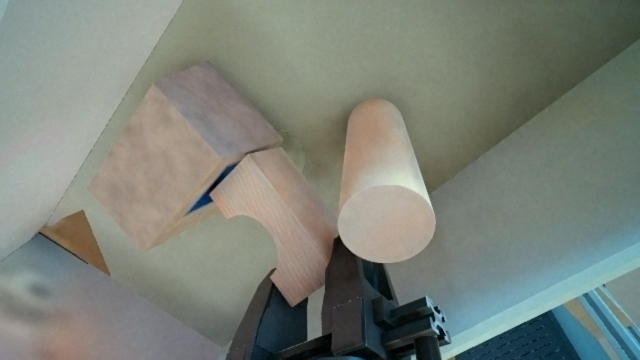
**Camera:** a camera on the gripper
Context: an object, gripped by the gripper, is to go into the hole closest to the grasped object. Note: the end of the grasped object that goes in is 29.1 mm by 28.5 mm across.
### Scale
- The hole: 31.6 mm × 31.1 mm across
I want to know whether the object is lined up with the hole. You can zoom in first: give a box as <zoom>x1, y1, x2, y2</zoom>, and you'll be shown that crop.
<zoom>160, 80, 400, 320</zoom>
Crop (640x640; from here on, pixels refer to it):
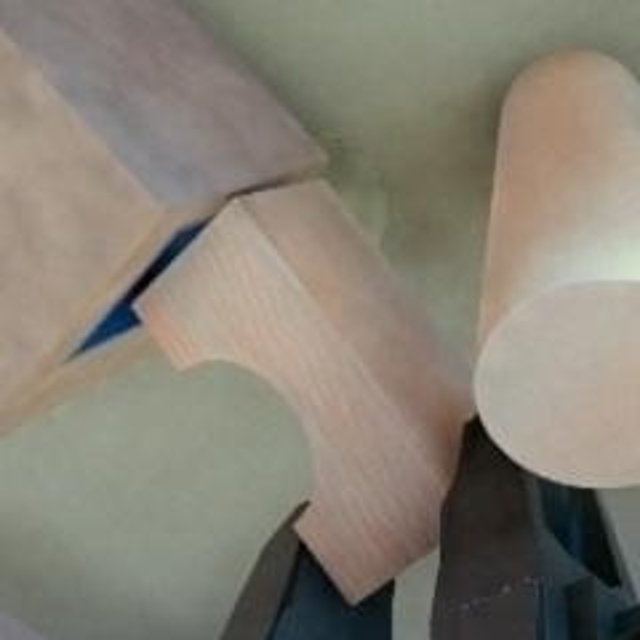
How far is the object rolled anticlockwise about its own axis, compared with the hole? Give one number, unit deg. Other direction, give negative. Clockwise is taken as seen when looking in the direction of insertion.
1
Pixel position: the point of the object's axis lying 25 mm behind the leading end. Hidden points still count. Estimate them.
(318,352)
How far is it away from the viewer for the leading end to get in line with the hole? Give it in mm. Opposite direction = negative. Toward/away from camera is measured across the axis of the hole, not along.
2.5
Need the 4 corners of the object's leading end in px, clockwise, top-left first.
(234,196), (324,177), (228,272), (129,305)
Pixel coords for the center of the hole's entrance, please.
(179,273)
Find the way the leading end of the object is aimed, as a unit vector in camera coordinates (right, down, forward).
[-0.62, -0.78, 0.10]
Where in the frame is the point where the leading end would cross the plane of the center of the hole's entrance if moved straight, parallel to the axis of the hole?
(223,230)
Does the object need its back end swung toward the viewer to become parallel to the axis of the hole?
No
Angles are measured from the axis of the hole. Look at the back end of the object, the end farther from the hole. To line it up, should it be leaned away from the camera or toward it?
Away
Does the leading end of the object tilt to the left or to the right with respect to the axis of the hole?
Right
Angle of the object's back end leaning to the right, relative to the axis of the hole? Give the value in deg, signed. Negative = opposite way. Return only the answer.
-5
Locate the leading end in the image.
(231,238)
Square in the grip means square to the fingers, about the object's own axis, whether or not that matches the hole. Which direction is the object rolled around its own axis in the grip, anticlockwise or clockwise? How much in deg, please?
2 degrees clockwise
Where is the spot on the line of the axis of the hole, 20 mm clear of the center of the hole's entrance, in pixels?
(256,357)
